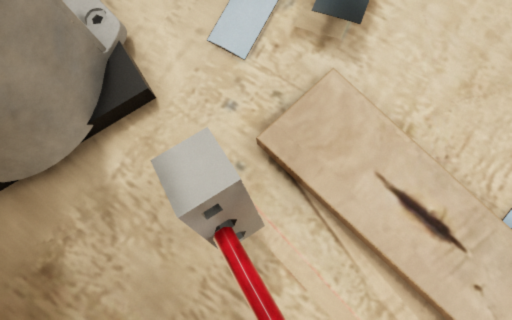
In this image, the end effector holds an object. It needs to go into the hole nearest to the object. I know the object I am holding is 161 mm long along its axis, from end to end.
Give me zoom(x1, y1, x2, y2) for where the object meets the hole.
zoom(190, 190, 300, 300)
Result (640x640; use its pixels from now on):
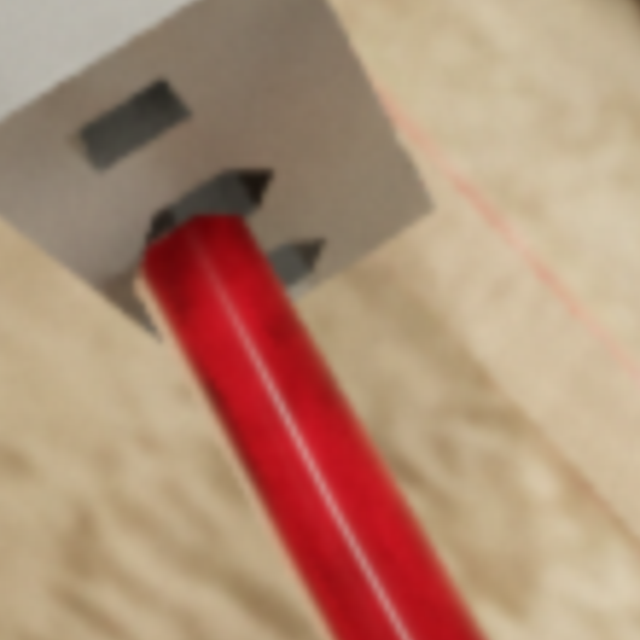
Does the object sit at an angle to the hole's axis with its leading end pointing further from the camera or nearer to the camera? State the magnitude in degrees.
Nearer, 1°
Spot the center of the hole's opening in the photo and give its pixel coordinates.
[208, 211]
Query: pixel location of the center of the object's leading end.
[182, 240]
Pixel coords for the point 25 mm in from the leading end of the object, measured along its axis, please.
[343, 531]
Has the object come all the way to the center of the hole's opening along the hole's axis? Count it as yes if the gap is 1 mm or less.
Yes
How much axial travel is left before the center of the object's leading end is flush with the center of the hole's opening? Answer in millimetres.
0.4 mm
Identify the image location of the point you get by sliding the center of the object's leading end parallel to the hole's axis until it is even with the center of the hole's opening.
[180, 236]
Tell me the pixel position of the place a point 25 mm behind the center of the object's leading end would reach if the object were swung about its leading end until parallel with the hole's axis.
[340, 532]
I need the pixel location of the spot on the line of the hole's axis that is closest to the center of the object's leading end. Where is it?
[210, 215]
